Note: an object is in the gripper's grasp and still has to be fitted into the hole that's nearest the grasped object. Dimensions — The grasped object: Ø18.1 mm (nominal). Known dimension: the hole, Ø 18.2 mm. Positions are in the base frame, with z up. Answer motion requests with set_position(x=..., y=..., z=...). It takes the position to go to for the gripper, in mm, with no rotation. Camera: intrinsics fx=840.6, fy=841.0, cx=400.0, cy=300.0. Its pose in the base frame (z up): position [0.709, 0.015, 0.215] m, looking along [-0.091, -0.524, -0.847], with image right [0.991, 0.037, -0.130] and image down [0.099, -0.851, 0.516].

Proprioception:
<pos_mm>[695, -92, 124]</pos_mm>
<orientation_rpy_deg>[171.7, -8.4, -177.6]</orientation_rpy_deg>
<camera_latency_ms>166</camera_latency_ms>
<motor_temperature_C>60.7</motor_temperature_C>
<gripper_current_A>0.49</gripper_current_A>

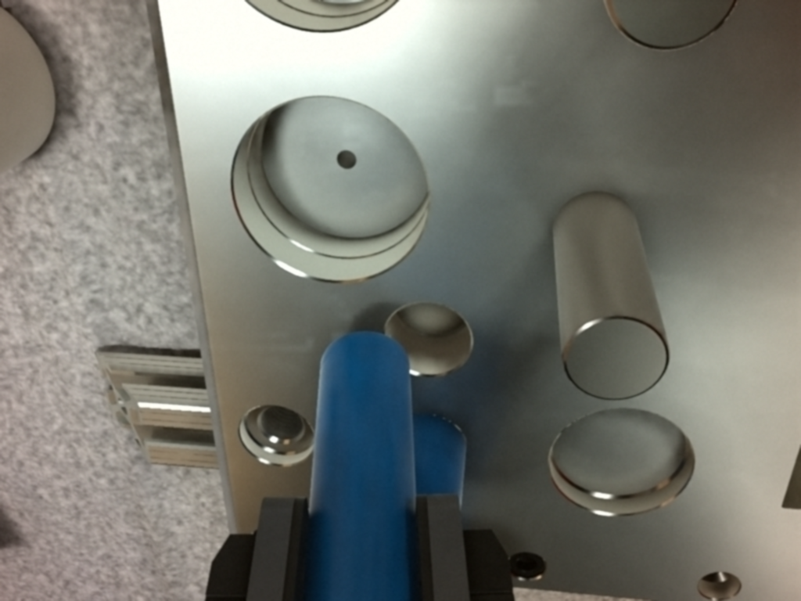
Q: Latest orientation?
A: [171.7, -8.4, -177.6]
